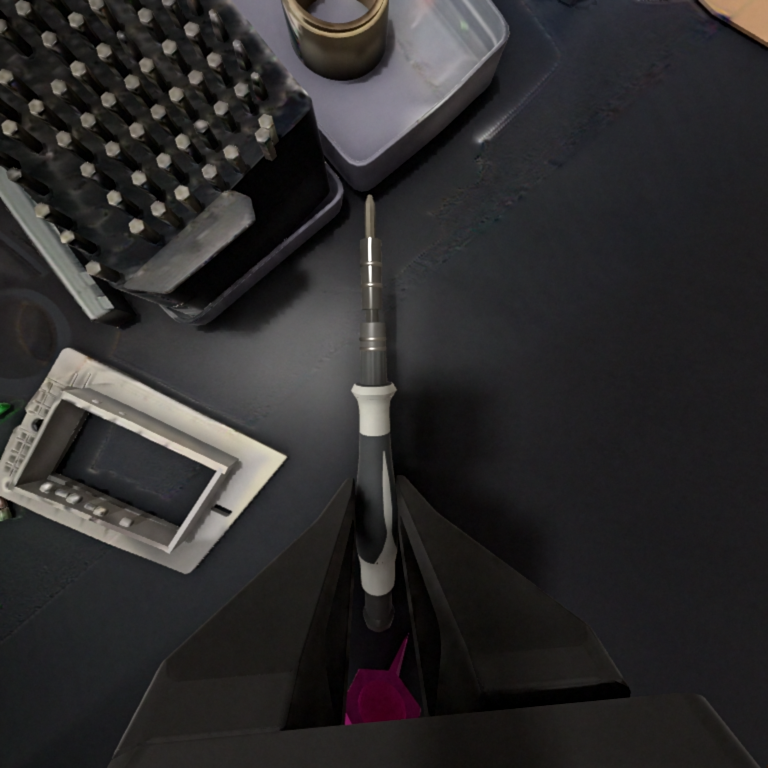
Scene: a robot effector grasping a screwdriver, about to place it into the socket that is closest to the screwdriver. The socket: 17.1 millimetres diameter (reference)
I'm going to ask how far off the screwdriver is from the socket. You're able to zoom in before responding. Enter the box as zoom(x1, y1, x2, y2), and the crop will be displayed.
zoom(240, 398, 610, 768)
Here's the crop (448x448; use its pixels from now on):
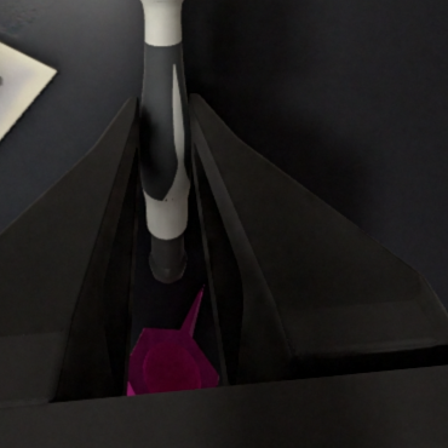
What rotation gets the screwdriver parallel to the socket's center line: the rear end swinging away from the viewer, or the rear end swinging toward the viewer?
away
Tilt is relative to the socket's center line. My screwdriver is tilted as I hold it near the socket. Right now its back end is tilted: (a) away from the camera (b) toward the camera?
b
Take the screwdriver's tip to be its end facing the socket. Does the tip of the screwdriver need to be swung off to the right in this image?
No.
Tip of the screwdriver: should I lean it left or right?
Left.
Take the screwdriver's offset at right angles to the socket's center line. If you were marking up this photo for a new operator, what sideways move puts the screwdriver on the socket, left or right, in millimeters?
Right, 8.7 mm
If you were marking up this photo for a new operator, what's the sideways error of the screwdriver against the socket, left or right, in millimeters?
Left, 8.7 mm
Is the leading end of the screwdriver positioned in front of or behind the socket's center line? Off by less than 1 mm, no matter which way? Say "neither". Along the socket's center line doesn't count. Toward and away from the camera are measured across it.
behind
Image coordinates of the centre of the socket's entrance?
(172, 373)
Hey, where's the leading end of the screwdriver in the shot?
(168, 265)
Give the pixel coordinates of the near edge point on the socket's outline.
(165, 407)
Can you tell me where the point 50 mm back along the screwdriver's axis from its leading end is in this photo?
(165, 138)
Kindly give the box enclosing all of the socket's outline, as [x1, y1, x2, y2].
[143, 342, 200, 409]
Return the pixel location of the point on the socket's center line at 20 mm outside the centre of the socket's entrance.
(187, 304)
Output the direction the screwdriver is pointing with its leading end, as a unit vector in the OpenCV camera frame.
[0.02, 0.98, 0.19]
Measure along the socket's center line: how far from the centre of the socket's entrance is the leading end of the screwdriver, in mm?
12.9 mm
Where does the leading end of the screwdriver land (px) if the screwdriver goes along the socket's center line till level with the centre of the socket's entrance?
(159, 301)
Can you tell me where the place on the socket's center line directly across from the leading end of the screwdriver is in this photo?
(182, 328)
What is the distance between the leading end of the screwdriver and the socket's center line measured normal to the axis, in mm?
22.0 mm
